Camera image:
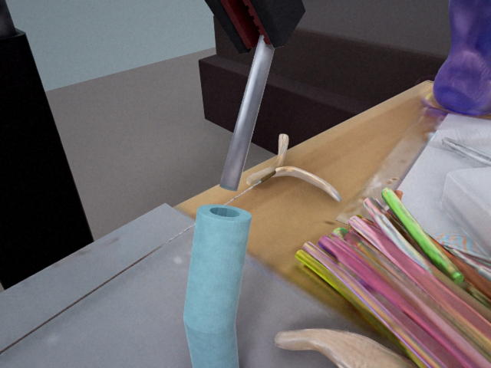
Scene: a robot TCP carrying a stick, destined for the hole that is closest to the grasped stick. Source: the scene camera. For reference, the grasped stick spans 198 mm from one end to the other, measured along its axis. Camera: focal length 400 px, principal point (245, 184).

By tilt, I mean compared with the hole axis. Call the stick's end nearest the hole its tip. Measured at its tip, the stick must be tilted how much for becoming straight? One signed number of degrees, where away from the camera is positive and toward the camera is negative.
+23°
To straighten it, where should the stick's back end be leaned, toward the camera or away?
It should be leaned toward the camera.
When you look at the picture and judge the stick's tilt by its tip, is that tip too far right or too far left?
The tip is too far left.
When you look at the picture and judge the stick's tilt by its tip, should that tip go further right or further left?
The tip should go further right.
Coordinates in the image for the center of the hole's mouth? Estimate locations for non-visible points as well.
(224, 212)
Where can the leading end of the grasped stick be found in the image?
(228, 188)
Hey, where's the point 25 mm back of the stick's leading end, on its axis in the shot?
(245, 125)
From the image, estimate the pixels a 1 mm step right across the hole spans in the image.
2.7
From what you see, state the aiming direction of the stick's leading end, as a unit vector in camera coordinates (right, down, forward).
[-0.24, 0.95, -0.20]
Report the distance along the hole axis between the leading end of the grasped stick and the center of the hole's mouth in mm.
9.1 mm
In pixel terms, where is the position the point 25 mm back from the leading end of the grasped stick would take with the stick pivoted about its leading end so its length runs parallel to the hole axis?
(238, 119)
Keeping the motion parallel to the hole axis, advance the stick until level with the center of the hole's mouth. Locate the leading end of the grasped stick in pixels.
(224, 212)
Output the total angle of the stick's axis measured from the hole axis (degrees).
23
